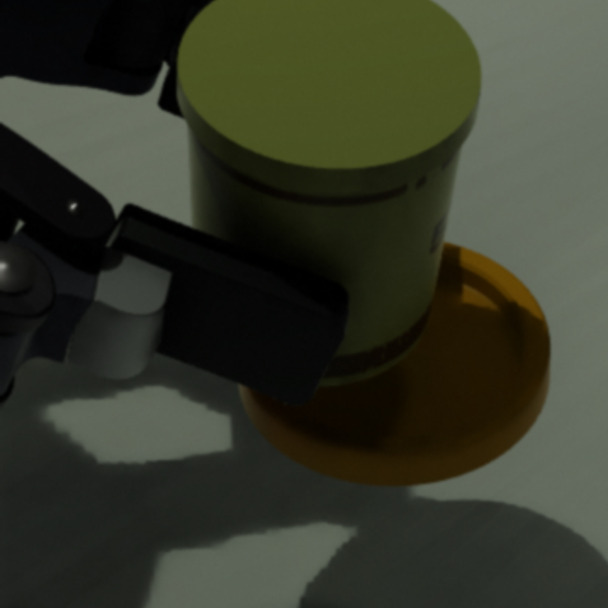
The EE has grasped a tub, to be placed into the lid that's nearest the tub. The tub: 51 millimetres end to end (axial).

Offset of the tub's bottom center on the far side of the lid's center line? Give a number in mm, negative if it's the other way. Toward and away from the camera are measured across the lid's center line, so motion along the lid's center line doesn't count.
0.9

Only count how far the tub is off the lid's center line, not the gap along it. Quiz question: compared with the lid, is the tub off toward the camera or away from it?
Away from it

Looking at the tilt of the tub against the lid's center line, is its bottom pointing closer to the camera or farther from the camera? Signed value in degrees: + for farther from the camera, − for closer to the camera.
-1

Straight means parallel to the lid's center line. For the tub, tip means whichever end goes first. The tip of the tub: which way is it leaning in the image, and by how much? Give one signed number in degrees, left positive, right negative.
4°

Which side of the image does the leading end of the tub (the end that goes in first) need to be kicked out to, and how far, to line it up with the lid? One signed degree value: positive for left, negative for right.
-4°

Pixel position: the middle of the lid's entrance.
[393, 341]

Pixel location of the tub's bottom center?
[312, 308]

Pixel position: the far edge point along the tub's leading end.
[311, 229]

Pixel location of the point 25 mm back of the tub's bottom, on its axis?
[319, 192]

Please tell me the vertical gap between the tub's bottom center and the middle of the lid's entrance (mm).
6.9

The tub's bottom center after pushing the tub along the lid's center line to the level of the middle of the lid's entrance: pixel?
[313, 339]
